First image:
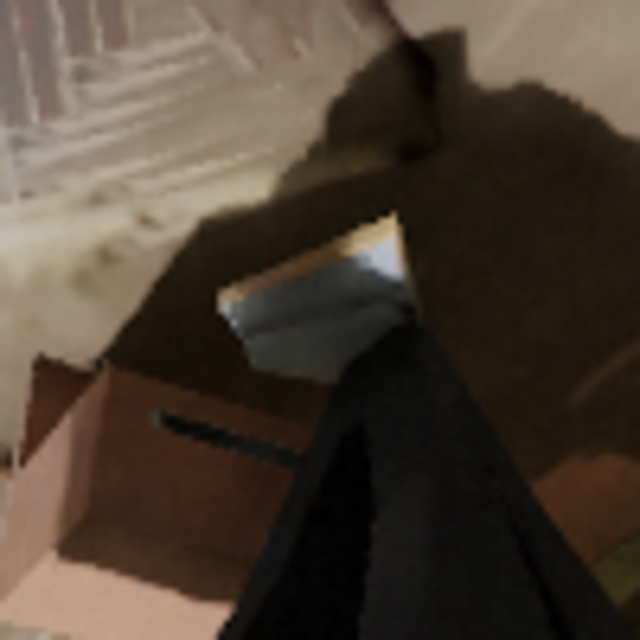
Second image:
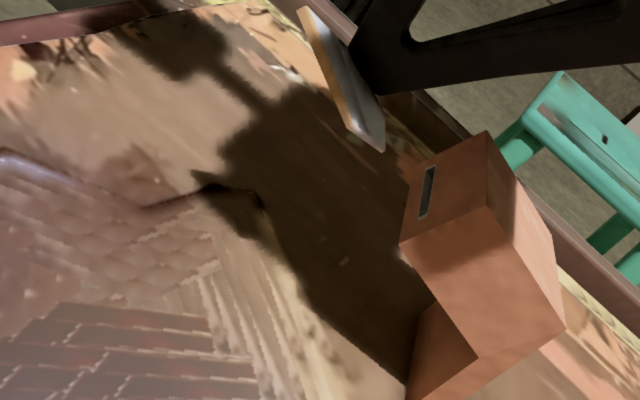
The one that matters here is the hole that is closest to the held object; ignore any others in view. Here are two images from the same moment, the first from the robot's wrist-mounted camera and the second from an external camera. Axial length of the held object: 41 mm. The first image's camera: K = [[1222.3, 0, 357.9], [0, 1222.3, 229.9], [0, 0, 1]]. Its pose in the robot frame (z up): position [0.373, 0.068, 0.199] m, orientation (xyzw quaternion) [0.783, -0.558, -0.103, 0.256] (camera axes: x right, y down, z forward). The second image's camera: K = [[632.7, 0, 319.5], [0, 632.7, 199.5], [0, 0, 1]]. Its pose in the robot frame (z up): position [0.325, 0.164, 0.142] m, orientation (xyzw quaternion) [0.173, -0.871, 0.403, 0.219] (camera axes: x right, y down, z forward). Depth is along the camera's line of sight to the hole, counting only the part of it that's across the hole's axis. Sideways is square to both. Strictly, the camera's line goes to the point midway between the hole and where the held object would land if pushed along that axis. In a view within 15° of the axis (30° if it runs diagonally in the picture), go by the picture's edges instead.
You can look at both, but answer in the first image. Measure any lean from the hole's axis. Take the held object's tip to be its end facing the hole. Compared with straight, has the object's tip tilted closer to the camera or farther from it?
Farther from the camera.
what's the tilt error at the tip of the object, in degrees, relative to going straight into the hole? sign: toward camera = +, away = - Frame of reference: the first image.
-10.6°
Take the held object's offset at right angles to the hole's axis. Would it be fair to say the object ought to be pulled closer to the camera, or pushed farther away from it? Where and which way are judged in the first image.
pushed
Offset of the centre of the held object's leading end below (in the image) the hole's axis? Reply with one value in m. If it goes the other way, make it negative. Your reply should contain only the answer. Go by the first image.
-0.0037
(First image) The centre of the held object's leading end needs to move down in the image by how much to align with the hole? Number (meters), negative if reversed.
0.0037
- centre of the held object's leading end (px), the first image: (277, 373)
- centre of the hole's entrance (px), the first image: (240, 444)
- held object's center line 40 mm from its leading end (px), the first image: (385, 228)
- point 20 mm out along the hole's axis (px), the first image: (305, 383)
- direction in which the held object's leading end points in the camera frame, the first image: [-0.35, 0.50, 0.79]
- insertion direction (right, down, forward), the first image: [-0.51, 0.53, 0.67]
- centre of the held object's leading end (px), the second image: (384, 144)
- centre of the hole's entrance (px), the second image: (427, 190)
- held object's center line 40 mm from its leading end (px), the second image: (303, 13)
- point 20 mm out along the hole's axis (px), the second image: (387, 132)
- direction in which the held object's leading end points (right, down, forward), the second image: [0.51, 0.70, 0.50]
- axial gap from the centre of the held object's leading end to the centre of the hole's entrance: 0.0185 m
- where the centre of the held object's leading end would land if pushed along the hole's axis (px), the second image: (422, 199)
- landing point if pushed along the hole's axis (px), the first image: (218, 430)
